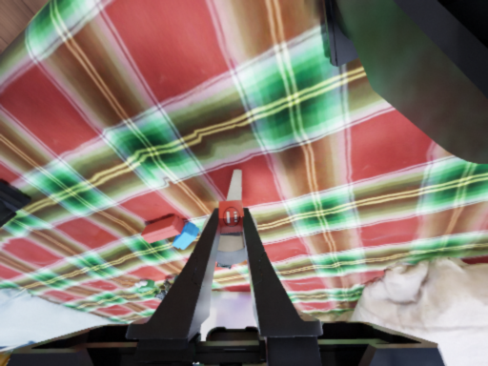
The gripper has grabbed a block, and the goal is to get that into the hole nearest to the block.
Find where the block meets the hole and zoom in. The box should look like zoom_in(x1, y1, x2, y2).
zoom_in(180, 170, 280, 270)
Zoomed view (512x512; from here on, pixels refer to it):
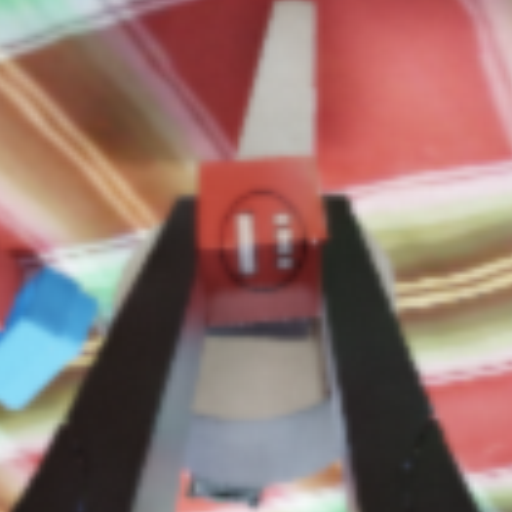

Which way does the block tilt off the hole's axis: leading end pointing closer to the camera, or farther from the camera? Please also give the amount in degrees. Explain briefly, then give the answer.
Leading end at x=264, y=276
10 mm back along its center line: x=261, y=232
If it were straight, that would be at x=260, y=233
The difference has a component of 0.7 px farther from the camera
At about 5.24 px/mm, that's 0.7 / 5.24 = 0.1 mm
Its back end leans asin(0.1 / 10) = 1° that way, so its leading end points closer to the camera
Answer: Closer, 1°

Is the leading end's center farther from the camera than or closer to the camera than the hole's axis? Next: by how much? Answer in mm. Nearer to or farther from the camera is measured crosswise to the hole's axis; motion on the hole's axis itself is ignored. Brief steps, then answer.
Leading end at x=264, y=276, hole at x=255, y=290
Gap along the axis ≈ 5.7 mm
Pushed straight in, it lands at x=266, y=299
Its miss has a component of 10.3 px closer to the camera
Scale that way ≈ 5.18 px/mm
Offset = 10.3 / 5.18 = 2.0 mm
Answer: Closer, 2.0 mm

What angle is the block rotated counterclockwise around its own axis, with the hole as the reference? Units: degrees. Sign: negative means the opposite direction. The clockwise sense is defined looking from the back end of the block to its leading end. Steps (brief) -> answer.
Across its leading end, its midline runs from x=206, y=281 to x=321, y=271
Matched to the hole, that would run from x=206, y=274 to x=321, y=279
So it's rolled about 9° counterclockwise
Answer: 9

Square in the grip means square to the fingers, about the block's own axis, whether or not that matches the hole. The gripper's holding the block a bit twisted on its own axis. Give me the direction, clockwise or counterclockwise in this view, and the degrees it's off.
Counterclockwise, 6°

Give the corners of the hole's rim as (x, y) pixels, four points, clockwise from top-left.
x=206, y=244, x=316, y=248, x=309, y=340, x=188, y=335

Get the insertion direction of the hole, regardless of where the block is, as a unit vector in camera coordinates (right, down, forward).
[0.01, 0.77, 0.63]

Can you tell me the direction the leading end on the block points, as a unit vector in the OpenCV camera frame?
[0.00, 0.78, 0.62]
